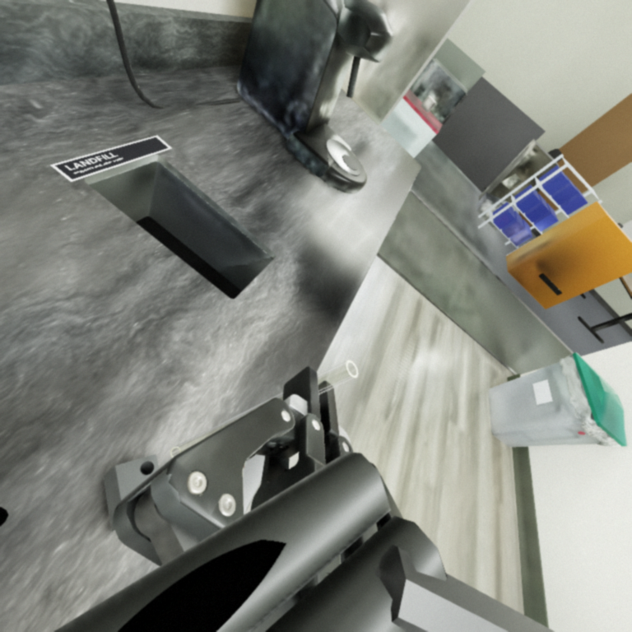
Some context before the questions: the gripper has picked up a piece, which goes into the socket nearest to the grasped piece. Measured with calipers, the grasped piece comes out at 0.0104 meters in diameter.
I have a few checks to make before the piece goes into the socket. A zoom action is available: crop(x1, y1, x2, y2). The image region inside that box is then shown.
crop(130, 390, 230, 490)
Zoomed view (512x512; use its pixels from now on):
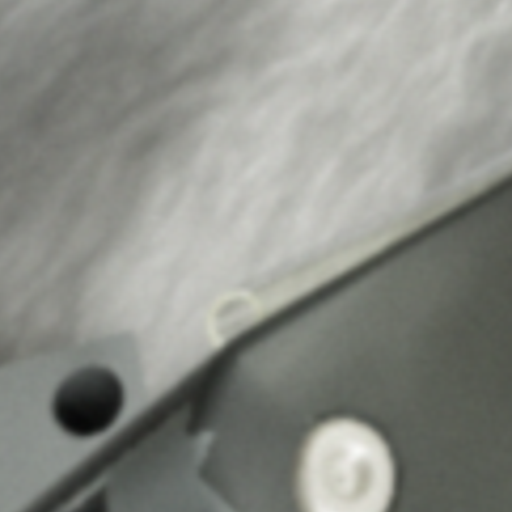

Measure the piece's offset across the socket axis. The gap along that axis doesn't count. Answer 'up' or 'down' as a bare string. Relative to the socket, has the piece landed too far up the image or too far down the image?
up

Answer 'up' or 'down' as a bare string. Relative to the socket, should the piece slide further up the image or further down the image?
down

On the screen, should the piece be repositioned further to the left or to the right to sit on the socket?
It should be repositioned further to the left.

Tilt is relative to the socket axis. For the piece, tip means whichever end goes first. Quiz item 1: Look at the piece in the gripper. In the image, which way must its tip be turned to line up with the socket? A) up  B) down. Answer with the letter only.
B

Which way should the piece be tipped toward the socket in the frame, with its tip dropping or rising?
dropping
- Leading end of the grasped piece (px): x=234, y=321
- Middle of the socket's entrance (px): x=89, y=400
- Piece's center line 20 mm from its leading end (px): x=288, y=295
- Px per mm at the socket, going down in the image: 6.1
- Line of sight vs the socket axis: 27°
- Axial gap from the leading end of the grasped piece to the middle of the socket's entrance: 0.0352 m
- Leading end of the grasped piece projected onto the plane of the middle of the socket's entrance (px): x=146, y=397
